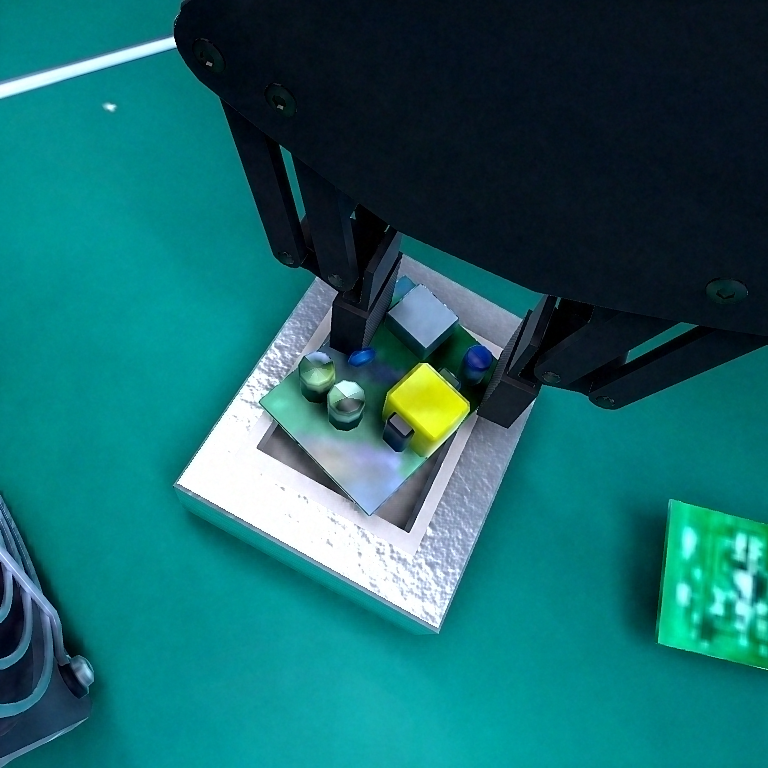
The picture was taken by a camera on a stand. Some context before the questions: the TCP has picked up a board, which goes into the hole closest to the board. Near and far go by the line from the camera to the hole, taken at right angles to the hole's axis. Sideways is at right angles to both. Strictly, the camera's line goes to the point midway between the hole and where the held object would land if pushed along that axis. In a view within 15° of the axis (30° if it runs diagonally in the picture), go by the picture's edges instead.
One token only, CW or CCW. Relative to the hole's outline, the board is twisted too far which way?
CW
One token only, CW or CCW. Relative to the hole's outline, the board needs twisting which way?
CCW
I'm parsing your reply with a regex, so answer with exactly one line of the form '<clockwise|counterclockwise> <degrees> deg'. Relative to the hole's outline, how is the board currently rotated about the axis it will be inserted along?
clockwise 17.7 deg
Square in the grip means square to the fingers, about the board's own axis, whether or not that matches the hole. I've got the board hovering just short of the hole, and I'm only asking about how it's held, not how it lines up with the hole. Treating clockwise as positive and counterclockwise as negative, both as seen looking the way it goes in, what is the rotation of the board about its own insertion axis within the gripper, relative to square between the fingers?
20.3°
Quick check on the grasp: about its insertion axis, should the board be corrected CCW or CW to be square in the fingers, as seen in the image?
CCW
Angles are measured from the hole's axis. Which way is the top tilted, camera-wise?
Toward the camera.
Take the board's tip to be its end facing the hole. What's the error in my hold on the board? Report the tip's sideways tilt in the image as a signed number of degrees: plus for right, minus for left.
4.8°
